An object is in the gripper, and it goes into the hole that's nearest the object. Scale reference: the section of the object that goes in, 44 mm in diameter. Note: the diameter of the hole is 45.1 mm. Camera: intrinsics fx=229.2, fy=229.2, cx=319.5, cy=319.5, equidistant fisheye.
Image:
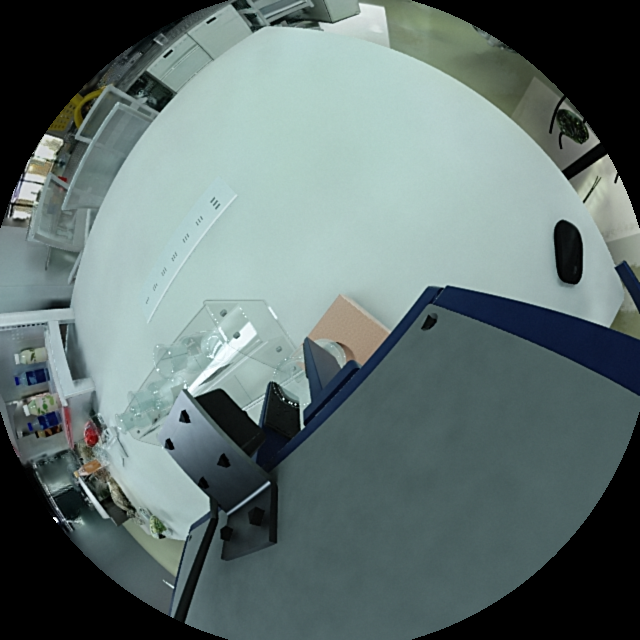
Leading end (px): (325, 360)
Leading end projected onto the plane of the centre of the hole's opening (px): (329, 355)
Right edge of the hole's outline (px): (356, 363)
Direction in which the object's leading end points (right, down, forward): [0.23, 0.00, 0.97]
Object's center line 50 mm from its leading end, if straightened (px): (310, 374)
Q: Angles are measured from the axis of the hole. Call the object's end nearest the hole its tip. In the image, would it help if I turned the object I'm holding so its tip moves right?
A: Yes
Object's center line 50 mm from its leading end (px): (312, 370)
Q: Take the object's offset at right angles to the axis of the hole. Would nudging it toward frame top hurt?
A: Yes
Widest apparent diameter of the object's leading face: 42 px
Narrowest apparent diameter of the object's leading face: 41 px
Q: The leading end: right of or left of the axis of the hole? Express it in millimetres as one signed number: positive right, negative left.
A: -6.8
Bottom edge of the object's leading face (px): (324, 380)
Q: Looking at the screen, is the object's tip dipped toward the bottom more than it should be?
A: Yes
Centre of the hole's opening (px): (335, 362)
